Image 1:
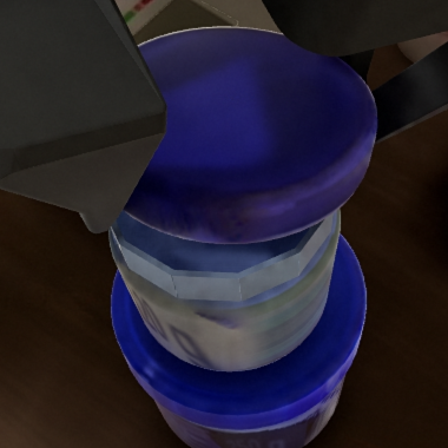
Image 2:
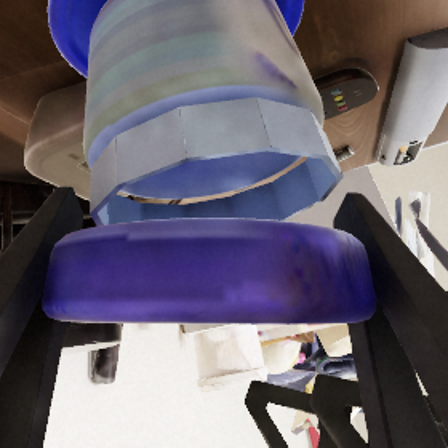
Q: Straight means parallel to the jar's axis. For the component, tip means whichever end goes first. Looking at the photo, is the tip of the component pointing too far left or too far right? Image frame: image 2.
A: It's pointing too far right.

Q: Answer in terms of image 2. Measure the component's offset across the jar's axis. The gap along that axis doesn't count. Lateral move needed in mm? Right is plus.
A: 3.2 mm

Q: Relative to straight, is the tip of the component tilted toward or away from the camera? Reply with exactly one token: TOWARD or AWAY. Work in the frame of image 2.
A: TOWARD

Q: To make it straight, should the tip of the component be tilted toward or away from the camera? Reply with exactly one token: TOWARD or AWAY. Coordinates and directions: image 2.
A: AWAY
